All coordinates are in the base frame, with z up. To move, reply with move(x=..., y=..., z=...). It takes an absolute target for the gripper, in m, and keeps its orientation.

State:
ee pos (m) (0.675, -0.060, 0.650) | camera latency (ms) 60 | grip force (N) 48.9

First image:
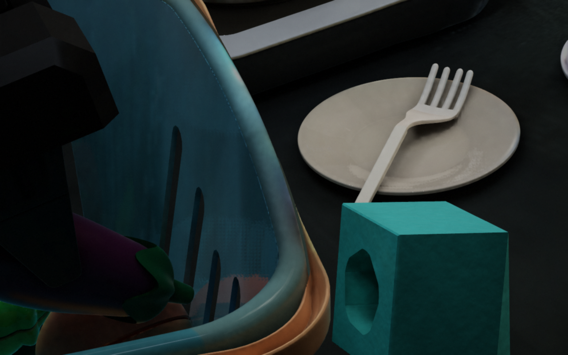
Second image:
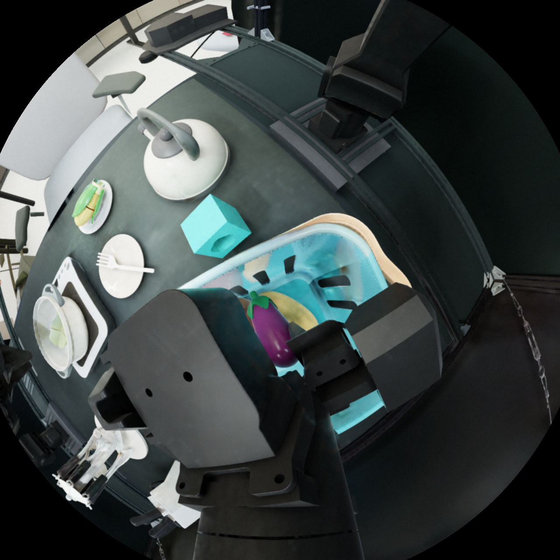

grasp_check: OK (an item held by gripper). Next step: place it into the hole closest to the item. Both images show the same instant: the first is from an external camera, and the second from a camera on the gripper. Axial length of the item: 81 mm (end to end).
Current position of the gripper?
(0.675, -0.060, 0.650)
